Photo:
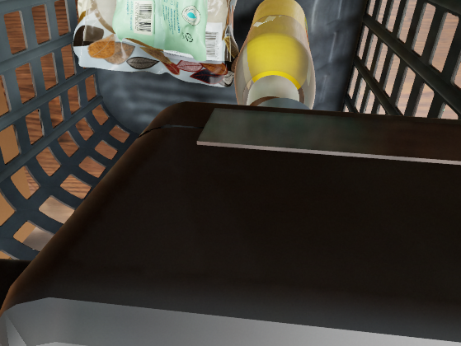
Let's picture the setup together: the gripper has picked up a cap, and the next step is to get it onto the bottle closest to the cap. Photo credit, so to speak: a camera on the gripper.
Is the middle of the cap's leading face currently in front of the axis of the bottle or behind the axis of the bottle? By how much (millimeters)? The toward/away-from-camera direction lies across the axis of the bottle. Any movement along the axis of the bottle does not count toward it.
2.5 mm in front
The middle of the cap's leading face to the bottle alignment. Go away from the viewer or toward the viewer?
Away
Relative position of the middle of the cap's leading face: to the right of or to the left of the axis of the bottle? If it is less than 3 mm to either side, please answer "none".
Right
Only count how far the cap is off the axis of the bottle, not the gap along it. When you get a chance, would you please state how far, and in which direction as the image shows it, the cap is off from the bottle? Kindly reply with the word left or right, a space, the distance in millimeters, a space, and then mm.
right 5.1 mm
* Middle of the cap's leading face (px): (281,130)
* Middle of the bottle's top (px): (271,122)
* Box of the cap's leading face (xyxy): [245, 98, 319, 161]
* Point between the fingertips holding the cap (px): (282,127)
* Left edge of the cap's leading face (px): (245,128)
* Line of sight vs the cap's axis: 32°
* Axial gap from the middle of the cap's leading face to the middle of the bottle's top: 10.9 mm
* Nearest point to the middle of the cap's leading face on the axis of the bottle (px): (270,134)
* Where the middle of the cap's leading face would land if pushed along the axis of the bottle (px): (282,118)
